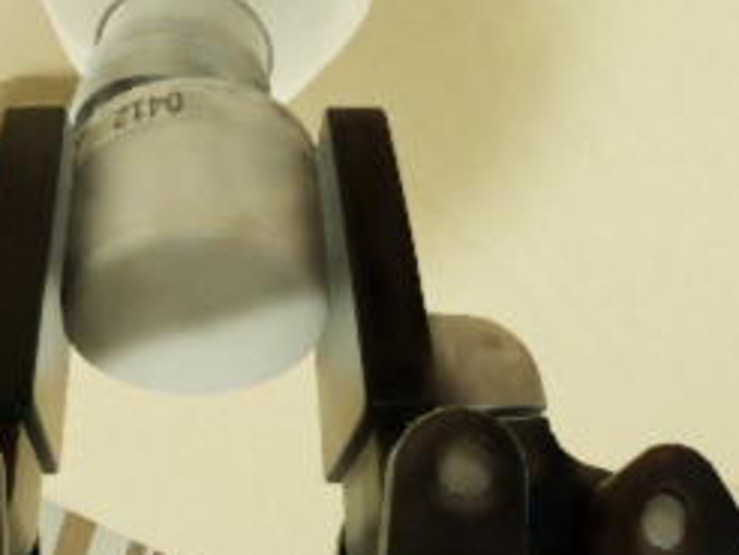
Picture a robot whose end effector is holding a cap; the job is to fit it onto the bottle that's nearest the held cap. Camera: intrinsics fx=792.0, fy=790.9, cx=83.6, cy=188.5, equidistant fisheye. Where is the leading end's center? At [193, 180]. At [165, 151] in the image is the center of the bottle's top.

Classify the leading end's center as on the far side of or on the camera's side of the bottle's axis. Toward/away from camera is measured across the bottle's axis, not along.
Far side
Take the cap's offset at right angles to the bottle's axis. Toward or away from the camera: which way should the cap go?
Toward the camera
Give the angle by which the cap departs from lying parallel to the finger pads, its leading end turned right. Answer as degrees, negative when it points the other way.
0
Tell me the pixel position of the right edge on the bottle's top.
[261, 168]
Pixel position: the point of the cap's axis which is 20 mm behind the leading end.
[194, 302]
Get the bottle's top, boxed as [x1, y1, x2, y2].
[71, 74, 261, 216]
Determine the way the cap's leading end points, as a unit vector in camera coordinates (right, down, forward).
[0.09, -0.68, 0.73]
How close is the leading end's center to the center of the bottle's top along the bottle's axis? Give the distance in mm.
3.4 mm
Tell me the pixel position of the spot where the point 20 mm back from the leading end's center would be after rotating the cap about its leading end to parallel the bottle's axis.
[173, 306]
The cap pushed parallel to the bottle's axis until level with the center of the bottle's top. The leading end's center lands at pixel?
[196, 162]
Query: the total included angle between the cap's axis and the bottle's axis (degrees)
7 deg
